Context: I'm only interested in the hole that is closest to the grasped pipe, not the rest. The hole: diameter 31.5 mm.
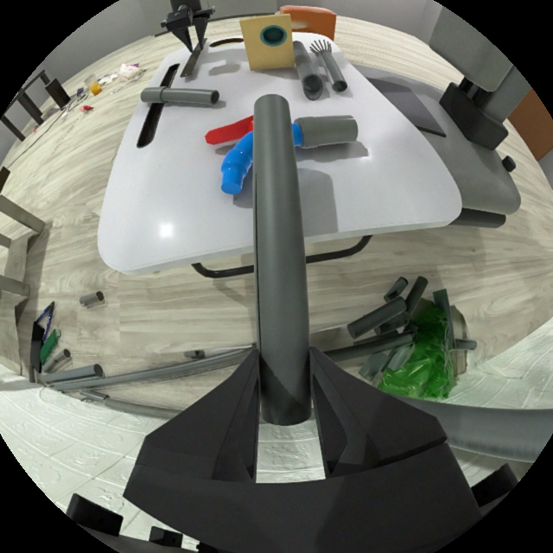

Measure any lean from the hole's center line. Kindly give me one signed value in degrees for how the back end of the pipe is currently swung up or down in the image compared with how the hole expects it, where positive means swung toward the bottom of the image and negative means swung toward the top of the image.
+5°
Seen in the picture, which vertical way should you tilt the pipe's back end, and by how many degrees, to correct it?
Up, 5°
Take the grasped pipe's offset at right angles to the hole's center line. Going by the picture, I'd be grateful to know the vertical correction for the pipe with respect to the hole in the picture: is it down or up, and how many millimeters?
Up, 10 mm
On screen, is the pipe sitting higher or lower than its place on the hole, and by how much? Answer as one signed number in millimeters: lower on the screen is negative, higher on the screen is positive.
-10 mm
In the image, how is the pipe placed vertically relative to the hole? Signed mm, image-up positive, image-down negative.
-10 mm
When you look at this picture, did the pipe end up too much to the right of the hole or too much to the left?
left
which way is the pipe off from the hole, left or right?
left
